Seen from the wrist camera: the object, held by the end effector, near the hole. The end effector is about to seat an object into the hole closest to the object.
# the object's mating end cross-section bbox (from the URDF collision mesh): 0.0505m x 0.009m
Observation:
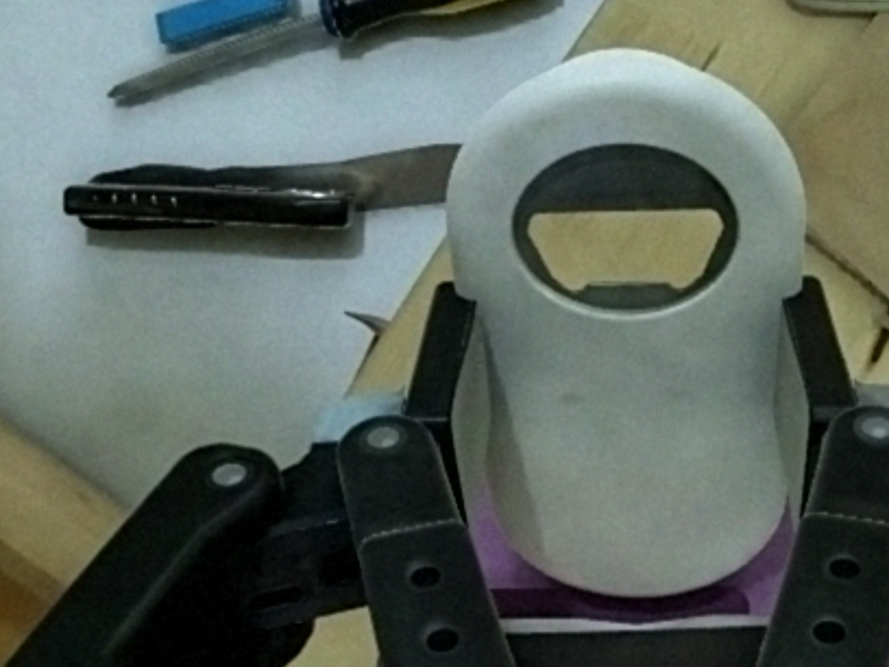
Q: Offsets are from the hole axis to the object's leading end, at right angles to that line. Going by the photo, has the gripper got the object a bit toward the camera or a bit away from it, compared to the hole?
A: A bit away from the camera, 5 mm.
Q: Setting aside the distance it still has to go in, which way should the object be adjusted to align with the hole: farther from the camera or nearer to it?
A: Nearer
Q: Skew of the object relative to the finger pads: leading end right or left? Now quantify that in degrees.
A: 1° right
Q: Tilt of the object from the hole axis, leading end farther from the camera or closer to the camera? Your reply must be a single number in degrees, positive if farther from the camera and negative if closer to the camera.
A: 3
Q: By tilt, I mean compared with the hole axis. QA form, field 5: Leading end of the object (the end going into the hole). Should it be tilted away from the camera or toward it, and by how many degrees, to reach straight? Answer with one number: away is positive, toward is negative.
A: -3°
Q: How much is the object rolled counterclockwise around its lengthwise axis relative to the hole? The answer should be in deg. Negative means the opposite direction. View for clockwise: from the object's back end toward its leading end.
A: 0
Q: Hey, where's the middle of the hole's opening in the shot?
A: (603, 610)
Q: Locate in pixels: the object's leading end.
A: (641, 587)
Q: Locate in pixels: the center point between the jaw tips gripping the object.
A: (628, 322)
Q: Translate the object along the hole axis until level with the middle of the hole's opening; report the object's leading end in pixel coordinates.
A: (641, 588)
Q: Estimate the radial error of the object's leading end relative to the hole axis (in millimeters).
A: 9
